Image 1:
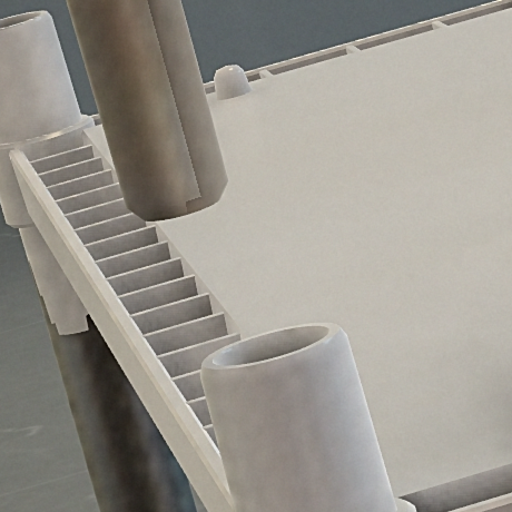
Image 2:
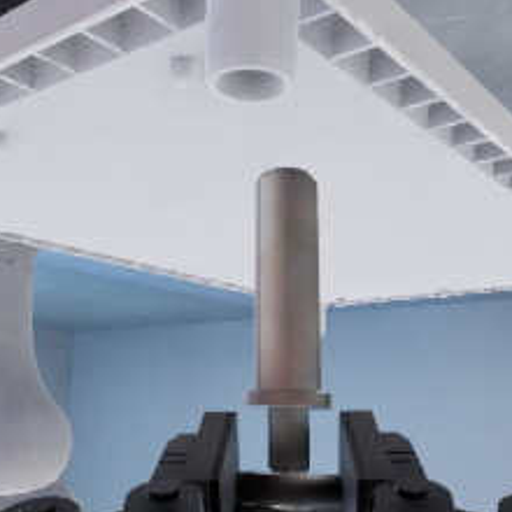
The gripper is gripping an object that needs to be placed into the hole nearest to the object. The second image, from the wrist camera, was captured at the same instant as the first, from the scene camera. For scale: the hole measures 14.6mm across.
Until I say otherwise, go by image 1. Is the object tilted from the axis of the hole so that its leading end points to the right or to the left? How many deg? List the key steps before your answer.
Leading end at (181, 211)
20 mm back along its center line: (143, 64)
If it were straight, that would be at (140, 65)
The difference has a component of 2.9 px to the right
At about 7.67 px/mm, that's 2.9 / 7.67 = 0.4 mm
Its tail end leans asin(0.4 / 20) = 1° that way, so its leading end points to the left
So: 1° left

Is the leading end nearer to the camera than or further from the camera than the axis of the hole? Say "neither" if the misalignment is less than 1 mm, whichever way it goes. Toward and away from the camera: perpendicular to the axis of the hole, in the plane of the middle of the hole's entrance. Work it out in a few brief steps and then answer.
Image 1: leading end at (181, 211), hole at (270, 345)
Image 2: leading end at (286, 173), hole at (251, 86)
Let g be the gap along the axis, d the offset away from image 1's camera, and s the offset to the right in image 1
s ≈ -6.7 mm
In image 1 it looks 20.2 mm out along the axis: 0.98 g + 0.2 d = 20.2
In image 2 it looks 8.1 mm across the axis (right is positive): 0.58 d - 0.82 s = 8.1
Solving: g = 19.7 mm, d = 4.5 mm
So: further

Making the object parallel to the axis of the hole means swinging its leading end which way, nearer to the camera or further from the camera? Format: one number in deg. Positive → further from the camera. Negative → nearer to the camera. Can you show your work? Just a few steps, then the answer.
If it were straight, the object would be seen about 80° from end-on
It's seen about 81° from end-on
Its tail end leans 81 - 80 = 1° further from the camera, so its leading end points nearer to the camera
So: +1

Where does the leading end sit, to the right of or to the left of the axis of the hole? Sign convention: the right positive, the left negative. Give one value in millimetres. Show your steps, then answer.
Leading end at (181, 211), hole at (270, 345)
Gap along the axis ≈ 19.6 mm
Pushed straight in, it lands at (220, 352)
Its miss has a component of 50.6 px to the left
Scale that way ≈ 7.58 px/mm
Offset = 50.6 / 7.58 = 6.7 mm
So: -6.7

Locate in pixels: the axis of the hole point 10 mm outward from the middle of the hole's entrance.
(251, 273)

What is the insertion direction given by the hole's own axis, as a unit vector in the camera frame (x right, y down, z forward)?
[0.25, 0.94, 0.23]

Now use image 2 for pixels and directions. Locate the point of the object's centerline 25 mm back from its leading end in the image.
(283, 287)

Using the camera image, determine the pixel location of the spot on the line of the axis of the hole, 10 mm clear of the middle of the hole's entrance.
(250, 130)

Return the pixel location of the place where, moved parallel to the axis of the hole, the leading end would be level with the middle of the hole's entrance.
(287, 87)

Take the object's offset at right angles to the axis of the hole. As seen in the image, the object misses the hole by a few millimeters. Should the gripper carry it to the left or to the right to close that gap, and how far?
To the left, 8.1 mm

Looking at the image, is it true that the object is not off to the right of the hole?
No
